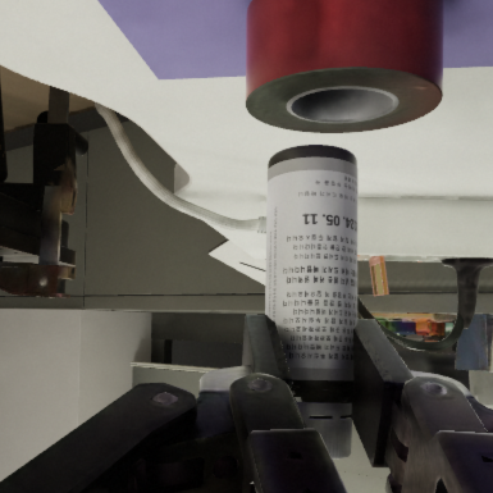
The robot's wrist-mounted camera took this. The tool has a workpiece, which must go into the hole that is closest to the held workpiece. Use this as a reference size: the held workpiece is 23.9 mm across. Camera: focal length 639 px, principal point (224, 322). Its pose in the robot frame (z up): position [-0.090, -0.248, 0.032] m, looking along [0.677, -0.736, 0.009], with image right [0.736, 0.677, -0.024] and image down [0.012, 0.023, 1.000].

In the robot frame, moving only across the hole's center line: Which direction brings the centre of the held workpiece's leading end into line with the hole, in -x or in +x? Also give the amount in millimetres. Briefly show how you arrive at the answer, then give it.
Move right ≈ 7.4 mm, along [0.62, 0.78, 0.00]
Move away from the camera ≈ 3.1 mm, along [0.78, -0.62, 0.00]
x: 7.4 × 0.62 + 3.1 × 0.78 = 7.0 mm
=> +x, 7.0 mm

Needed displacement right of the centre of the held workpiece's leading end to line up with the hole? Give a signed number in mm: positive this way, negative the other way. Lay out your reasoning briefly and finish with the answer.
Leading end at (312, 158), hole at (341, 106)
Gap along the axis ≈ 14.6 mm
Pushed straight in, it lands at (313, 103)
Its miss has a component of 28.1 px left
Scale that way ≈ 3.77 px/mm
Offset = 28.1 / 3.77 = 7.5 mm
=> +7.5

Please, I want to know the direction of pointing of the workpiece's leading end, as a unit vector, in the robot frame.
[0.06, -0.07, -1.00]

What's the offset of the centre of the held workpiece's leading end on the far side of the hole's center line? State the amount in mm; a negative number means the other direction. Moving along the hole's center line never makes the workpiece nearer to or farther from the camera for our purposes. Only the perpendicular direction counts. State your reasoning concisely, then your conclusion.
Leading end at (312, 158), hole at (341, 106)
Gap along the axis ≈ 14.6 mm
Pushed straight in, it lands at (313, 103)
Its miss has a component of 3.8 px toward the camera
Scale that way ≈ 1.23 px/mm
Offset = 3.8 / 1.23 = 3.1 mm
=> -3.1

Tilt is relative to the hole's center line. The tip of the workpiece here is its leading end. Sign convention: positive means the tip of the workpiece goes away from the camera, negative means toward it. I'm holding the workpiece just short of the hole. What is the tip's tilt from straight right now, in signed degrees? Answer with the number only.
5

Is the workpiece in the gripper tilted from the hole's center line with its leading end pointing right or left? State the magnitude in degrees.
Left, 1°

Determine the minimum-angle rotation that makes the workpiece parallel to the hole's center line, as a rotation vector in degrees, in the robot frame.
[4, 4, 0]

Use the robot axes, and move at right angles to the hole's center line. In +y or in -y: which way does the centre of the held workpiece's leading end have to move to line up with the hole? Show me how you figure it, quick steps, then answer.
Move right ≈ 7.4 mm, along [0.62, 0.78, 0.00]
Move away from the camera ≈ 3.1 mm, along [0.78, -0.62, 0.00]
y: 7.4 × 0.78 + 3.1 × -0.62 = 3.9 mm
=> +y

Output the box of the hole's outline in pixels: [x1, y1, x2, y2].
[291, 88, 393, 121]

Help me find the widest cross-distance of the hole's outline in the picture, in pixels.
101 px

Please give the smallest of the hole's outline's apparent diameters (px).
33 px

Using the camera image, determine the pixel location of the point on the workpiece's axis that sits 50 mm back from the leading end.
(310, 345)

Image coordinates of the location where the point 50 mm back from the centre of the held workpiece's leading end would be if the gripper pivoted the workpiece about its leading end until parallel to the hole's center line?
(307, 345)

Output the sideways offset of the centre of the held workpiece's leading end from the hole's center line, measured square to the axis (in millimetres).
8.0 mm
